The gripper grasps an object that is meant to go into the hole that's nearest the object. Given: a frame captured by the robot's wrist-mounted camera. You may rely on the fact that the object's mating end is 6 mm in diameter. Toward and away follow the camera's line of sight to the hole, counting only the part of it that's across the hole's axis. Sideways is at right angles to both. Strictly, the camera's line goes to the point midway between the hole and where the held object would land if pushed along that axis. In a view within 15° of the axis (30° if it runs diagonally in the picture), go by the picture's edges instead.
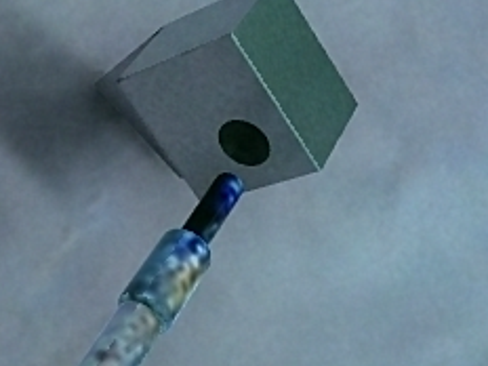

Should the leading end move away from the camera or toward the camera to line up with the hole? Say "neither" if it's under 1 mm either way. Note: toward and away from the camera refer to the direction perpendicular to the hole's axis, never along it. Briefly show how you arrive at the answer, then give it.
Leading end at (231, 182), hole at (243, 143)
Gap along the axis ≈ 7.8 mm
Pushed straight in, it lands at (246, 159)
Its miss has a component of 11.7 px away from the camera
Scale that way ≈ 3.66 px/mm
Offset = 11.7 / 3.66 = 3.2 mm
Final answer: Toward
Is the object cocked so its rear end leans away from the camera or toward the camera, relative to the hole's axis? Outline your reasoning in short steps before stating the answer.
If it were straight, the object would be seen about 45° from end-on
It's seen about 47° from end-on
Its rear end leans 47 - 45 = 2° away from the camera, so its leading end points toward the camera
Final answer: Away
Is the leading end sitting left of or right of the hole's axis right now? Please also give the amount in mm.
Right, 2.2 mm
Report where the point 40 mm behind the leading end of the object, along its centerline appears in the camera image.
(134, 328)
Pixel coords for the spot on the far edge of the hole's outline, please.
(232, 160)
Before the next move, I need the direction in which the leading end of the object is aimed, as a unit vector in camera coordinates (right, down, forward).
[0.45, -0.58, 0.68]
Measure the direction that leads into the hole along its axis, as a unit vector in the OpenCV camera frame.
[0.44, -0.57, 0.70]
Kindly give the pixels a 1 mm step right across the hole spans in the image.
5.1
